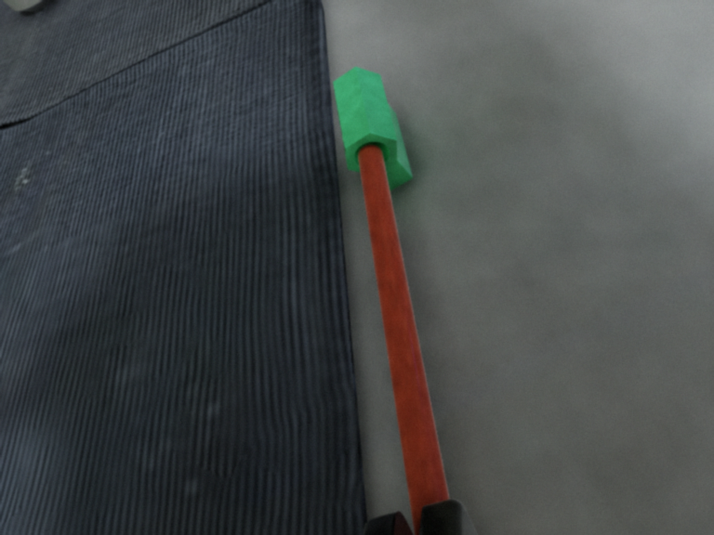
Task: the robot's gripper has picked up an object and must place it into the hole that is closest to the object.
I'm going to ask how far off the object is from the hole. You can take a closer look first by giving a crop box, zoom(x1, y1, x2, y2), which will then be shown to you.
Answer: zoom(320, 100, 430, 210)
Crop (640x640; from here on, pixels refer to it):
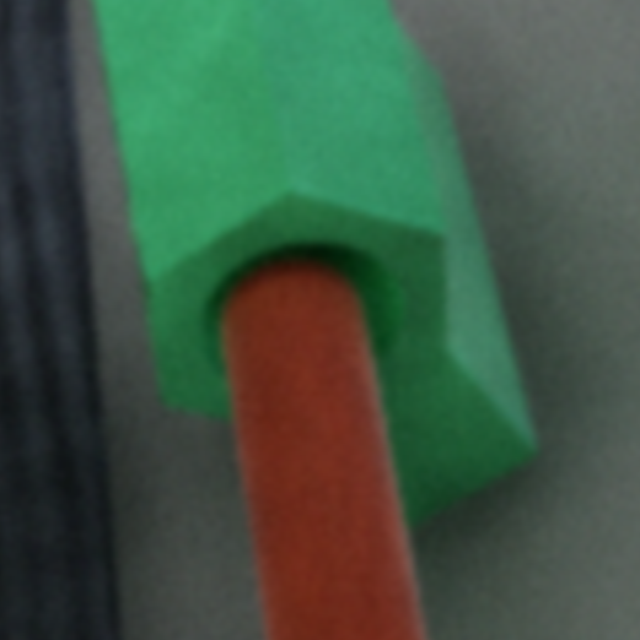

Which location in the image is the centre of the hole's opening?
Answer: (301, 321)

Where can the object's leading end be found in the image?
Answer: (290, 312)

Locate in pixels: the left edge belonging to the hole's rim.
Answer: (200, 344)

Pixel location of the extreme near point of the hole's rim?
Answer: (285, 245)

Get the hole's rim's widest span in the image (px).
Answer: 207 px

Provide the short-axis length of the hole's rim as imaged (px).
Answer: 151 px

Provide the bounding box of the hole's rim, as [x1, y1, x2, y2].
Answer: [199, 242, 403, 397]

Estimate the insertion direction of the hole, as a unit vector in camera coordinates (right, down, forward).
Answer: [-0.13, -0.80, 0.59]

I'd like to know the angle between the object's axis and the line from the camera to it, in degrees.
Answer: 39°

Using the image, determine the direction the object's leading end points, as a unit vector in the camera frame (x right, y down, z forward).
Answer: [-0.09, -0.75, 0.66]

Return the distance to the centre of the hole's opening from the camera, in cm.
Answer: 20.5 cm

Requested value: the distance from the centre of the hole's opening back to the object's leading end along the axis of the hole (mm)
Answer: 1.1 mm

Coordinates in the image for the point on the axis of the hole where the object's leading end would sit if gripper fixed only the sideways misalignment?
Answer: (304, 334)

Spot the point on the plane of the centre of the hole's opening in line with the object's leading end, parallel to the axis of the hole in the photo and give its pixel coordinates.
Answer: (287, 299)

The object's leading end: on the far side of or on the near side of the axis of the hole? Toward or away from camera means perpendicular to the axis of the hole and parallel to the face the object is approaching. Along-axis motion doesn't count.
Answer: Near side

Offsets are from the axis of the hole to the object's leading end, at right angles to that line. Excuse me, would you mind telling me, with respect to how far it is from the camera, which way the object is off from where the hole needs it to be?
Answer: Too near the camera

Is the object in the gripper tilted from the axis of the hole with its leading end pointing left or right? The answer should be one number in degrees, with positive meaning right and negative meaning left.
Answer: 1

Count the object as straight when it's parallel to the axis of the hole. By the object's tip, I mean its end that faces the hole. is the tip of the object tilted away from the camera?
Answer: yes

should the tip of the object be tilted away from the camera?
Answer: no
